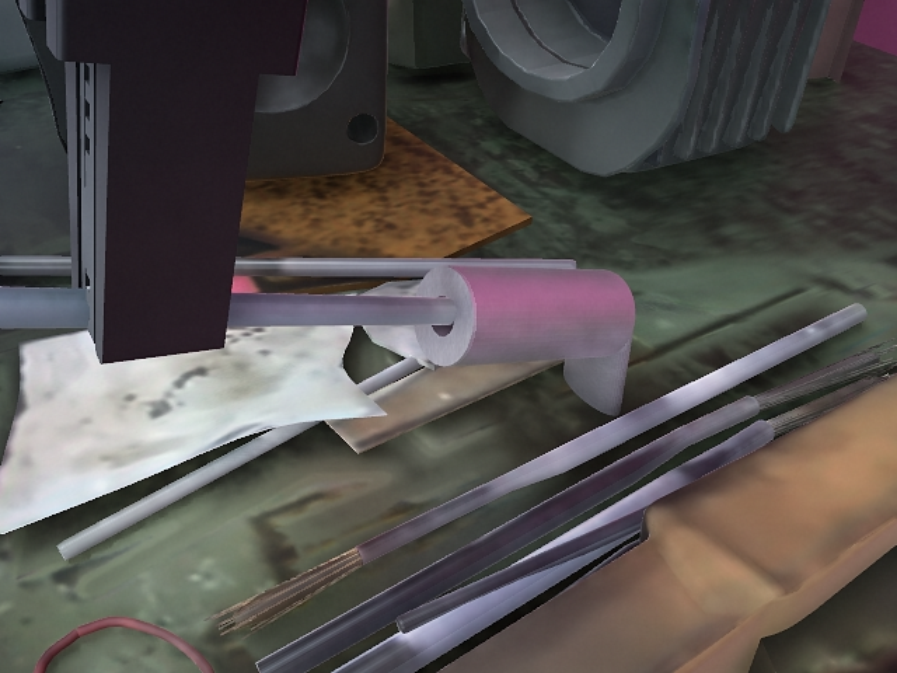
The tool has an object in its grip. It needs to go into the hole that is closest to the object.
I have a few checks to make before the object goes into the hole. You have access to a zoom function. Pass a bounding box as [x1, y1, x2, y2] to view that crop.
[330, 230, 500, 400]
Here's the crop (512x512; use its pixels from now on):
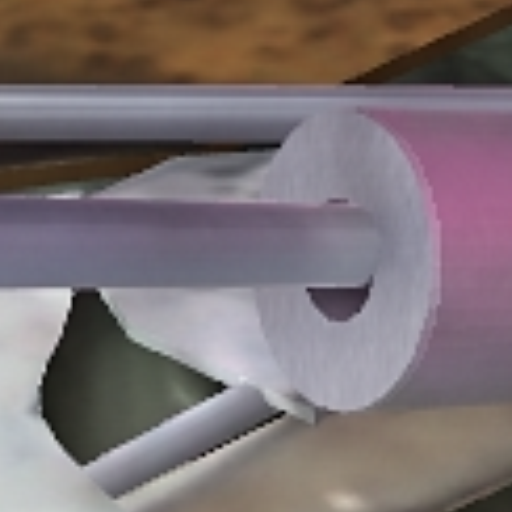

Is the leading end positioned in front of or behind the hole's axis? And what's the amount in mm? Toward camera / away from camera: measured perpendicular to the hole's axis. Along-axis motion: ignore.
In front, 3 mm

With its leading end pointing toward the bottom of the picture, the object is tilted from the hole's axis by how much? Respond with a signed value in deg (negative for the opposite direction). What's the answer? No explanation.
1
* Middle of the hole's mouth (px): [337, 260]
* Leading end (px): [355, 245]
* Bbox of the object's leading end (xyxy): [330, 204, 380, 286]
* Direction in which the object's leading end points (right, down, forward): [0.79, -0.02, 0.61]
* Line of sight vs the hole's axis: 53°
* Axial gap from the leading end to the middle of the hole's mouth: 1 mm
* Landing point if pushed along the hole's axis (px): [366, 245]
